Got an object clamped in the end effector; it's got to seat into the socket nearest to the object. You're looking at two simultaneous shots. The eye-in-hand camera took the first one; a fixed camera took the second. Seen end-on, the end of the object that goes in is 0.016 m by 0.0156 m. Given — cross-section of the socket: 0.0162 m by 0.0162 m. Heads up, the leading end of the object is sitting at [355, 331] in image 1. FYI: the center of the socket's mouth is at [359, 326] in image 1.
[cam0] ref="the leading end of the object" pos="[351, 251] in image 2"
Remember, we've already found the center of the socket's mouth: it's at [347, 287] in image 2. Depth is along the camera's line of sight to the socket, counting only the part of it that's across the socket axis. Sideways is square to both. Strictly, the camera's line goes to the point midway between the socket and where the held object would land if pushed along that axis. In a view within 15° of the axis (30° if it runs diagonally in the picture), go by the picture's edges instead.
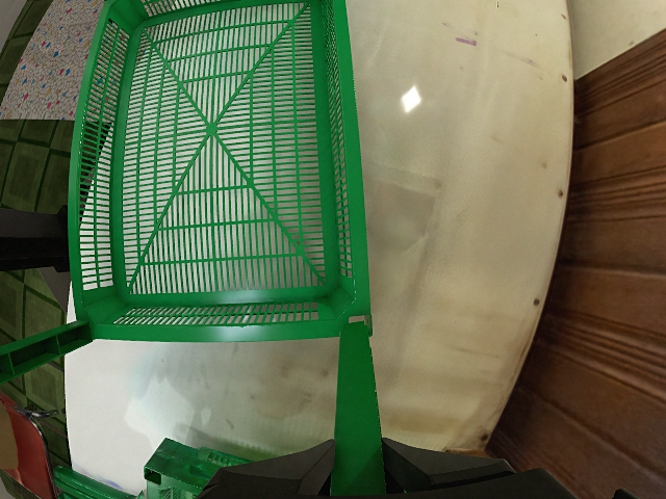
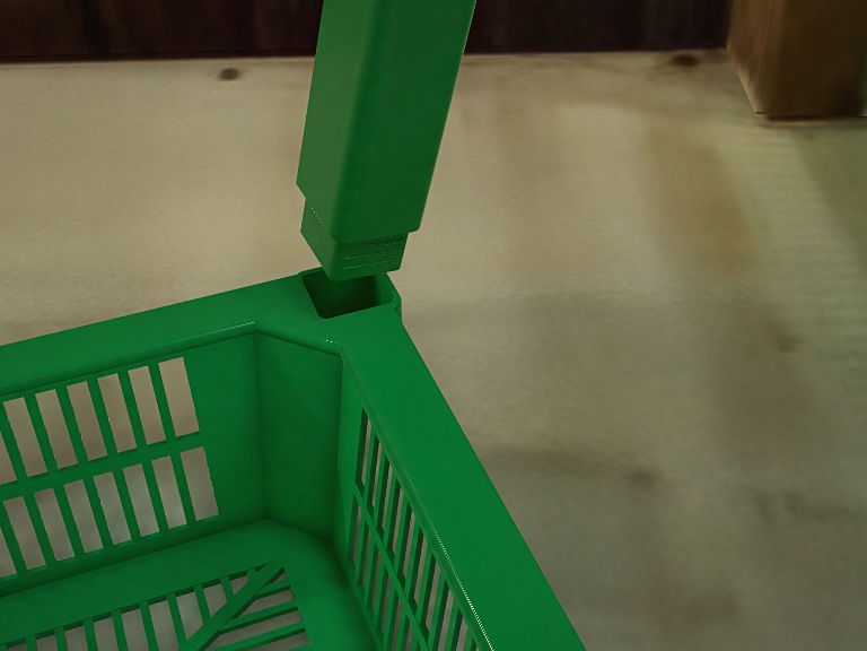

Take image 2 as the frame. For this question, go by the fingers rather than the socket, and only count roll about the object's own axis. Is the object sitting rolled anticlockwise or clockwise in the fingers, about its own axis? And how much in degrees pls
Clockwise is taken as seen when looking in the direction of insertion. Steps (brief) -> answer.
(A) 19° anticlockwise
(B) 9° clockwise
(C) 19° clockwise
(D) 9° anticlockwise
Across its leading end, its midline runs from [315, 257] to [386, 245]
Square in the fingers, that would run from [313, 253] to [388, 249]
So it's rolled about 9° anticlockwise
=> D
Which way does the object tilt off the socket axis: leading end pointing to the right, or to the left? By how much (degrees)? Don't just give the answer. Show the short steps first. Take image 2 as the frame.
Leading end at [351, 251]
50 mm back along its center line: [396, 26]
If it were straight, that would be at [331, 15]
The difference has a component of 63.9 px to the right
At about 5.85 px/mm, that's 63.9 / 5.85 = 10.9 mm
Its tail end leans asin(10.9 / 50) = 13° that way, so its leading end points to the left
=> 13° left
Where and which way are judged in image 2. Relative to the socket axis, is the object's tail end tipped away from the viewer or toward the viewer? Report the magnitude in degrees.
4° toward
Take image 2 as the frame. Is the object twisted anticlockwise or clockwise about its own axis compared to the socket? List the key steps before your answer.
Across its leading end, its midline runs from [315, 257] to [386, 245]
Matched to the socket, that would run from [313, 254] to [387, 248]
So it's rolled about 7° anticlockwise
=> Anticlockwise
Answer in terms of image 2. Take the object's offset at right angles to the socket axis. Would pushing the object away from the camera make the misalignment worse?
No
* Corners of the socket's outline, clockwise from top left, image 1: [348, 316], [370, 314], [370, 335], [349, 337]
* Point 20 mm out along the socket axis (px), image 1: [364, 333]
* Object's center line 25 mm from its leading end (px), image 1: [355, 349]
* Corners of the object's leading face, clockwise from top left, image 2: [300, 232], [369, 221], [403, 270], [331, 283]
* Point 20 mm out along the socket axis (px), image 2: [339, 208]
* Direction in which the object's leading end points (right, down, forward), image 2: [-0.20, 0.72, 0.66]
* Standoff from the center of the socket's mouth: 13.0 mm
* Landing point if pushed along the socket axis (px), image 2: [355, 302]
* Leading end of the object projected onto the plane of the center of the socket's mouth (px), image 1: [352, 327]
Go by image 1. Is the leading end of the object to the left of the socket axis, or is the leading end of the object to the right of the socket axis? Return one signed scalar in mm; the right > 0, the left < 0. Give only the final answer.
-5.0
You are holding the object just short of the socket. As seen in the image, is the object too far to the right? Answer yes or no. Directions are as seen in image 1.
No
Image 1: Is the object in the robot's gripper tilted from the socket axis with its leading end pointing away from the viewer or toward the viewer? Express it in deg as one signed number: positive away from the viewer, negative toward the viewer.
-8
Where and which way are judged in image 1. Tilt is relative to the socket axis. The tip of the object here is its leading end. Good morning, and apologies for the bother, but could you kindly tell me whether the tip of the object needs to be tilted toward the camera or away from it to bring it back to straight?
Away
